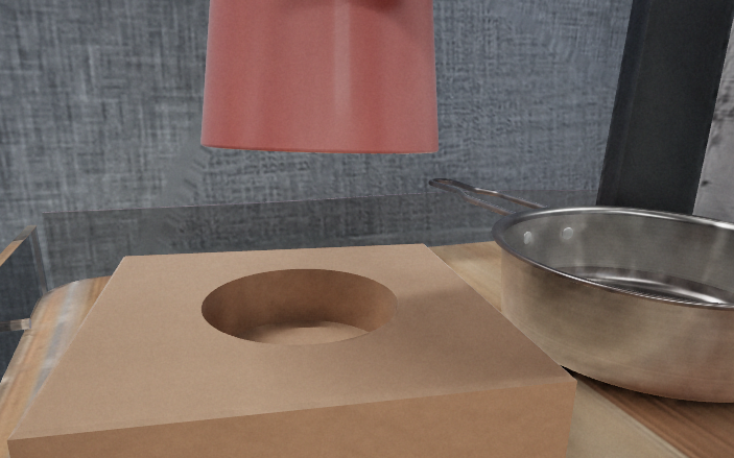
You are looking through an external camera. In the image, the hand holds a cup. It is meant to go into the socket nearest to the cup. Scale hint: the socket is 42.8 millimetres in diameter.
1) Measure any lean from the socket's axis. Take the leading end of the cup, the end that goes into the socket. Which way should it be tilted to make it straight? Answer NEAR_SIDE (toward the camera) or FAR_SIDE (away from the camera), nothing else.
FAR_SIDE
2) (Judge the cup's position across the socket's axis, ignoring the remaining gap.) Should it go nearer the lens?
No
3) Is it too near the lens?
Yes
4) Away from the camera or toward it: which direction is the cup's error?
Toward the camera.
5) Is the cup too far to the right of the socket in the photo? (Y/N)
Y
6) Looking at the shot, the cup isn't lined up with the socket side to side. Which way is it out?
Right
